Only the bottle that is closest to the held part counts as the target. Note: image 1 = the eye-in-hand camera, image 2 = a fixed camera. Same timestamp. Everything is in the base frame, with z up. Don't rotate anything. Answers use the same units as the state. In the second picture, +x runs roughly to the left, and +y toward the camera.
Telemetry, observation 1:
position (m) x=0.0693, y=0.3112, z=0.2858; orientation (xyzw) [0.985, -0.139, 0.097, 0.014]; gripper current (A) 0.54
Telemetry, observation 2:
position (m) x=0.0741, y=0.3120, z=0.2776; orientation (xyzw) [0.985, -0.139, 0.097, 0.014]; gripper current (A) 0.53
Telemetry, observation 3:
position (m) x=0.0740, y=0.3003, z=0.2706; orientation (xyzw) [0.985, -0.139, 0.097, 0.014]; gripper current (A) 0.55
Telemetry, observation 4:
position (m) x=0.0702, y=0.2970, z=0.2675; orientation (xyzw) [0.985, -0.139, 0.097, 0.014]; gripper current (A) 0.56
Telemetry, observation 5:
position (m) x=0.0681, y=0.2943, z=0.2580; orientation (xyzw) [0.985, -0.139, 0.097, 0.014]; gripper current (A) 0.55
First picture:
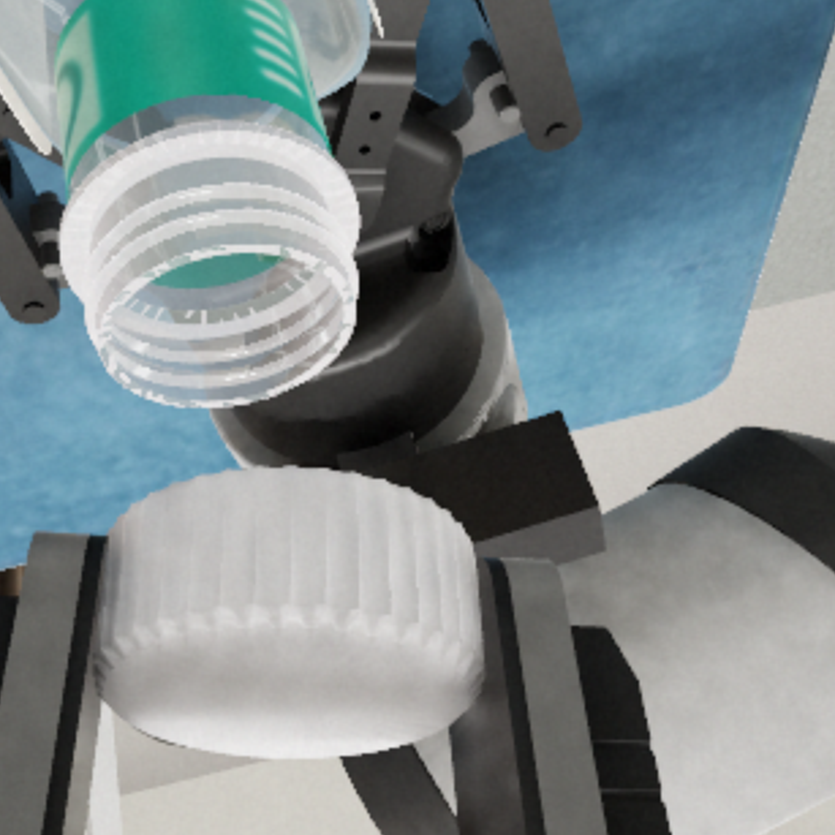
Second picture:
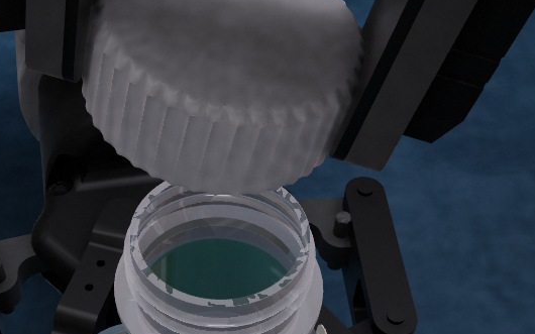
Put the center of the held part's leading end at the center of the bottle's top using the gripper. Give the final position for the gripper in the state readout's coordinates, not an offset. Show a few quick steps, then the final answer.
Now at x=0.0681, y=0.2943, z=0.2580
Move by x=-0.0014, y=0.0005, z=-0.0290
x: 0.0681 - 0.0014 = 0.0667
y: 0.2943 + 0.0005 = 0.2948
z: 0.2580 - 0.0290 = 0.2290
Answer: x=0.0667, y=0.2948, z=0.2290
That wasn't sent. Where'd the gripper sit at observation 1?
x=0.0693, y=0.3112, z=0.2858
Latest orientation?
[0.985, -0.139, 0.097, 0.014]
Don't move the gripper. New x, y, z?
x=0.0681, y=0.2943, z=0.2580
